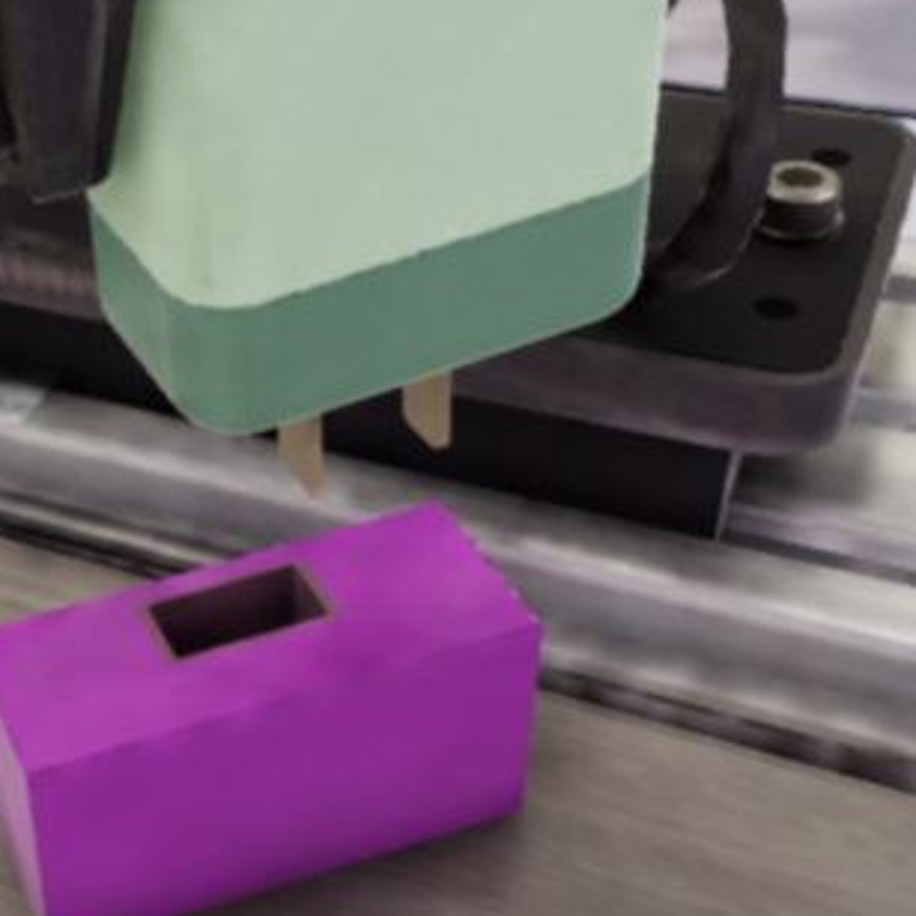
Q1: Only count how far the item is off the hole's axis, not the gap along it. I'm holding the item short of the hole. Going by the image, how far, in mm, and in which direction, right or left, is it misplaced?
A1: 12.0 mm, right
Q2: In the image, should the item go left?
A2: Yes
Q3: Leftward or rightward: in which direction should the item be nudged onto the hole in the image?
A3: Leftward
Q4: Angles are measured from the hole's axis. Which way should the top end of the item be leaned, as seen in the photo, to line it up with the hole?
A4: Right
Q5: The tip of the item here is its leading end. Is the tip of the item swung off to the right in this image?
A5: Yes.
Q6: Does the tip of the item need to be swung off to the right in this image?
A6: No.
